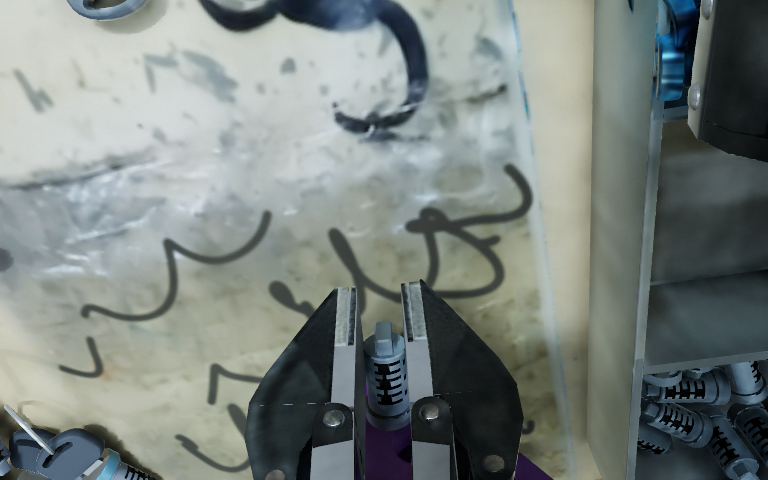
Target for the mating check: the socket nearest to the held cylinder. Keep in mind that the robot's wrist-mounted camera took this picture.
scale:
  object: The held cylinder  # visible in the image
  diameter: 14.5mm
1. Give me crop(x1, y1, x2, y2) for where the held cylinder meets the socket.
crop(300, 250, 530, 480)
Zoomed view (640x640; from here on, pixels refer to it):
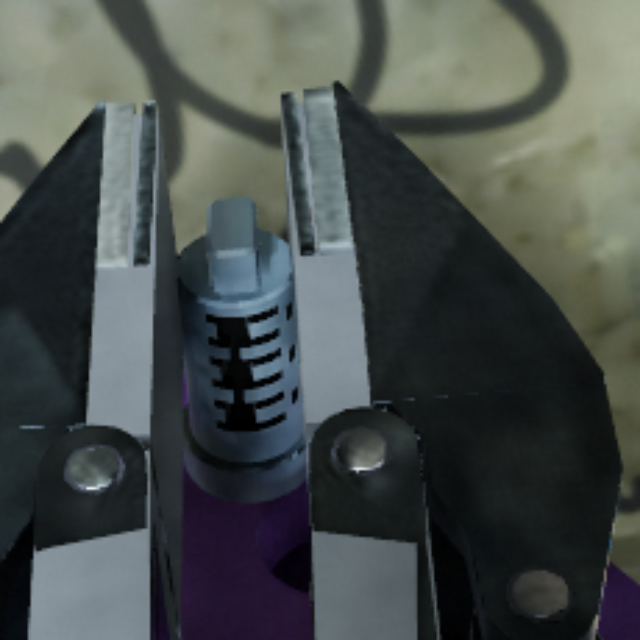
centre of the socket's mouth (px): (331, 533)
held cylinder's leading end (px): (251, 452)
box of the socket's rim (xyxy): [257, 476, 406, 595]
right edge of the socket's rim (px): (405, 525)
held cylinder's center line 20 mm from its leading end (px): (239, 309)
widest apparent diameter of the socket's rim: 149 px
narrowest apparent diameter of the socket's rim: 119 px
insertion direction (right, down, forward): [0.09, 0.88, 0.47]
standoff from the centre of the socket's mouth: 19.0 mm
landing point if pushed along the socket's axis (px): (265, 574)
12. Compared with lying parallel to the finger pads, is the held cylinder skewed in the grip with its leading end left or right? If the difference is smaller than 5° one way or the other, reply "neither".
neither
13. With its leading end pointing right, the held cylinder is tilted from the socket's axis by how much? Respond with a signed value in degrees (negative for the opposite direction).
-1
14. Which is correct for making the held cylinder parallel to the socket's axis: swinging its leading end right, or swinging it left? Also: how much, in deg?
1° right
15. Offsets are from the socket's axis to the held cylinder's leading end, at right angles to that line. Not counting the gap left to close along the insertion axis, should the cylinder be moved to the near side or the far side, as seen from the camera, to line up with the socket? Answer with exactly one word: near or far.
far
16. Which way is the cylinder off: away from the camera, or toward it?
toward
